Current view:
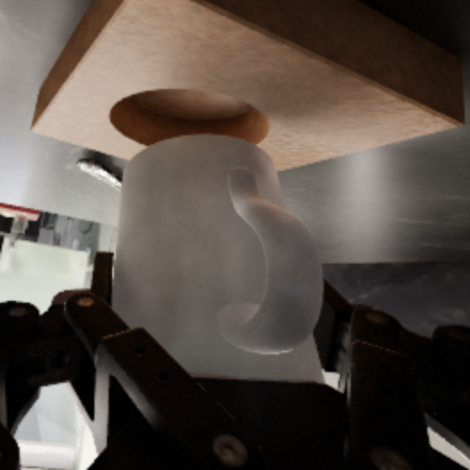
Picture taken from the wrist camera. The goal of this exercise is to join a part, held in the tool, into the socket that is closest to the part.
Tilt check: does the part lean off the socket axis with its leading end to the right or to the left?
Left

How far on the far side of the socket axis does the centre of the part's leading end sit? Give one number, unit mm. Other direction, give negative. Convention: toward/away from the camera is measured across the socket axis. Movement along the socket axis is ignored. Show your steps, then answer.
Leading end at [196, 174], socket at [185, 127]
Gap along the axis ≈ 22.1 mm
Pushed straight in, it lands at [201, 128]
Its miss has a component of 0.3 px nearer to the camera
Scale that way ≈ 0.89 px/mm
Offset = 0.3 / 0.89 = 0.3 mm
=> -0.3

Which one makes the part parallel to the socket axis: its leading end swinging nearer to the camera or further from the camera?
Nearer

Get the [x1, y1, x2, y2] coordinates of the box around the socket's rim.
[109, 88, 269, 154]

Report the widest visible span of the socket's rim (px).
160 px

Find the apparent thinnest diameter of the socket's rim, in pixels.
65 px

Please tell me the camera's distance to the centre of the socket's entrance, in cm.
18.7 cm
